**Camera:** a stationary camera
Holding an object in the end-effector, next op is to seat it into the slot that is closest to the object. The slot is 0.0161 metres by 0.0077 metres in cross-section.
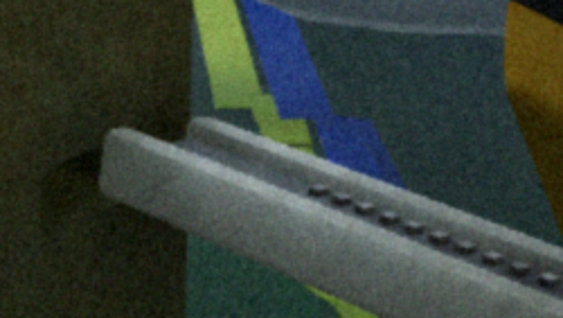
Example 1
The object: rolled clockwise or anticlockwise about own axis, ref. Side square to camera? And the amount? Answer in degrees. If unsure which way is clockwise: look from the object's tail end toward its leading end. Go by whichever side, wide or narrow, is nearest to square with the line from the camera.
anticlockwise, 21.7°
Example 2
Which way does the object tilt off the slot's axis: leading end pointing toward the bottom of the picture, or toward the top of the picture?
up
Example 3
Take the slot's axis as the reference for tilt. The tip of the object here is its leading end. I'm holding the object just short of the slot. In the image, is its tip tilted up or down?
Up
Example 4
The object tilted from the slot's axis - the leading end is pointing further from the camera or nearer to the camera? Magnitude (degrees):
further, 6.6°
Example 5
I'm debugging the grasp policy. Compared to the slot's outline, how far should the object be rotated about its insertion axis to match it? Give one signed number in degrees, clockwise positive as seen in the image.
-9.8°
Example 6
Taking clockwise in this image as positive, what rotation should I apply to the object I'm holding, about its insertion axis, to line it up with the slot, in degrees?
-9.8°
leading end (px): [150, 151]
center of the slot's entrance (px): [94, 181]
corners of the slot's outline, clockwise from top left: [40, 172], [144, 125], [143, 190], [41, 241]
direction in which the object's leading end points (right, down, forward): [-0.74, -0.23, 0.63]
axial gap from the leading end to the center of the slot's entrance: 6.4 mm
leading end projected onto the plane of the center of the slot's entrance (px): [103, 135]
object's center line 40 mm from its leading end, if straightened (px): [502, 270]
